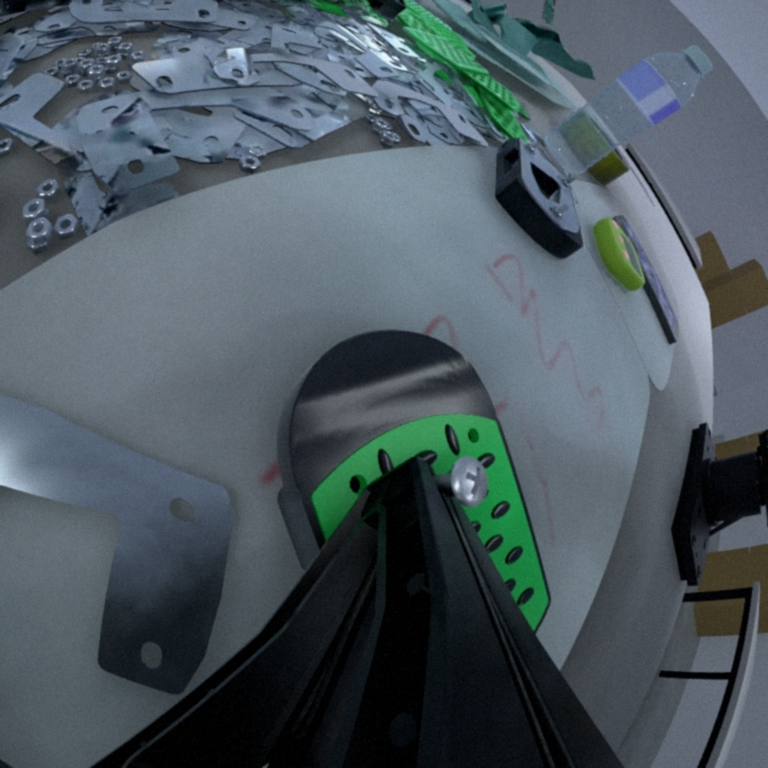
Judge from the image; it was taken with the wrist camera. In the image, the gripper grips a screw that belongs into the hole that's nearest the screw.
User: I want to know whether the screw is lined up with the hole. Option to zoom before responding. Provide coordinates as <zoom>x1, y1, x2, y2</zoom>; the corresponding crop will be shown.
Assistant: <zoom>310, 390, 480, 560</zoom>
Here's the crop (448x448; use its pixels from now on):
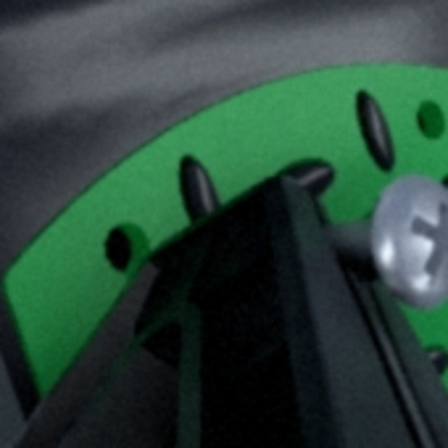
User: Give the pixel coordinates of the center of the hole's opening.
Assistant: (127, 248)
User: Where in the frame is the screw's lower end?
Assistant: (145, 278)
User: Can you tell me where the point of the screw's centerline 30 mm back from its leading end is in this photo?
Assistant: (427, 240)
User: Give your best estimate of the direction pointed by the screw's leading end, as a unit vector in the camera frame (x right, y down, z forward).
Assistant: [-0.57, 0.30, 0.76]
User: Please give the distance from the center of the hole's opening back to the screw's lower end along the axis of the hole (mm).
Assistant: 2.1 mm
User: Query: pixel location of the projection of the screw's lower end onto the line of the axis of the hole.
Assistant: (139, 247)
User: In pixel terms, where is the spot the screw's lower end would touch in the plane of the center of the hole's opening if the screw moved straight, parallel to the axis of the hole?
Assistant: (133, 278)
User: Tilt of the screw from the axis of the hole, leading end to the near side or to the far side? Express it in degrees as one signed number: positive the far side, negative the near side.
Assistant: -3
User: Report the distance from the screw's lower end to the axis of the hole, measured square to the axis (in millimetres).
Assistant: 2.6 mm
